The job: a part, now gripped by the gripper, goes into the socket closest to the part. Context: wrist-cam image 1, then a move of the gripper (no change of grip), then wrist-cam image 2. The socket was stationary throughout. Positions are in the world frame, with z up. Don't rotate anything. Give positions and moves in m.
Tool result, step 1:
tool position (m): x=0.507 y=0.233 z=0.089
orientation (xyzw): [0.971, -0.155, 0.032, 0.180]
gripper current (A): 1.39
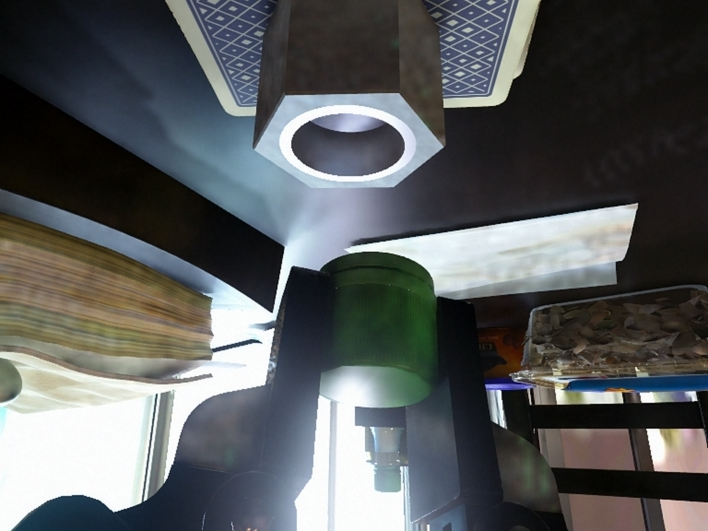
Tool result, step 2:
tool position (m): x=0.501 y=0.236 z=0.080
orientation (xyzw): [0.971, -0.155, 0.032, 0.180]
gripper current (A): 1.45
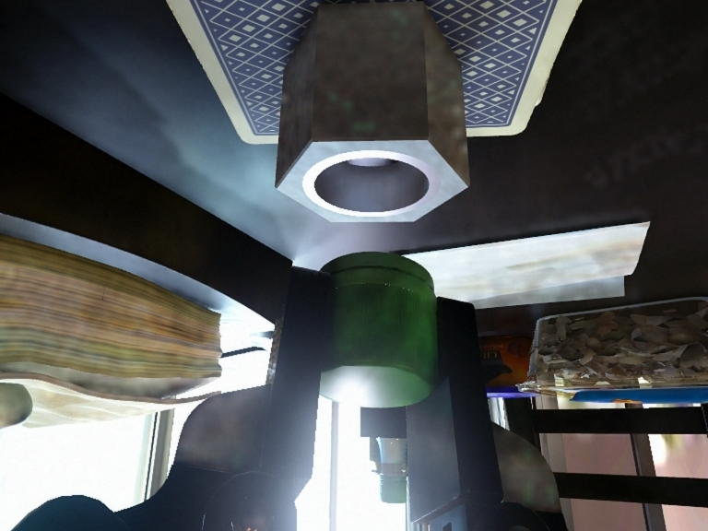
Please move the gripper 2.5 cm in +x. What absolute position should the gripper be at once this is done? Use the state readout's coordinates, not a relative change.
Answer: x=0.526 y=0.236 z=0.080
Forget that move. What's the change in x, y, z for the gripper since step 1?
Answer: x=-0.006 y=0.003 z=-0.009
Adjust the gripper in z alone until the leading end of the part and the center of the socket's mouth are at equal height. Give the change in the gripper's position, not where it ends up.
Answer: x=0.000 y=0.000 z=-0.024
